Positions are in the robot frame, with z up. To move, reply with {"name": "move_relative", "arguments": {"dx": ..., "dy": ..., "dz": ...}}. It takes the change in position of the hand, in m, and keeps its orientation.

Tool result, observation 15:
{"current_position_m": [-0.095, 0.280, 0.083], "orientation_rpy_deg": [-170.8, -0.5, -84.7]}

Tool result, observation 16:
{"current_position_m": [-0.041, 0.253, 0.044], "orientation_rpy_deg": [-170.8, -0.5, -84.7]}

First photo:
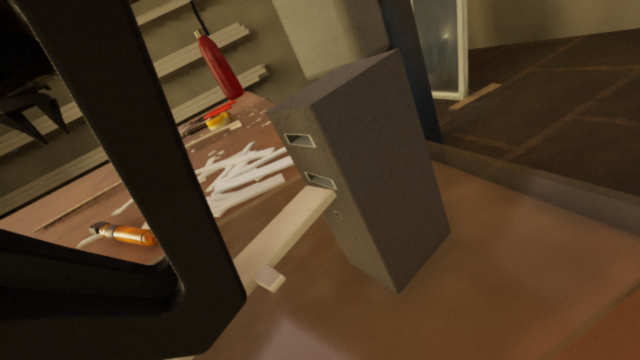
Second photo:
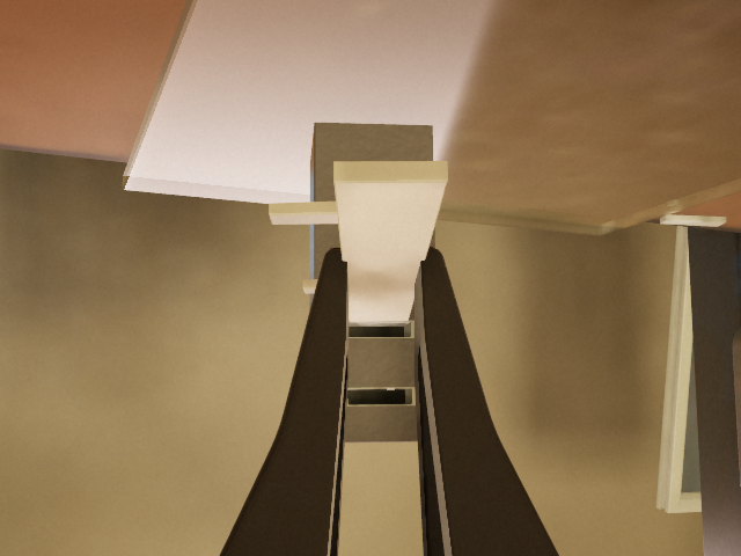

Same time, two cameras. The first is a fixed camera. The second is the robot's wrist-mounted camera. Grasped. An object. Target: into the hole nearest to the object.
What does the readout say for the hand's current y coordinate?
0.253 m

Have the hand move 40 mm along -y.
{"name": "move_relative", "arguments": {"dx": 0.000, "dy": -0.040, "dz": 0.000}}
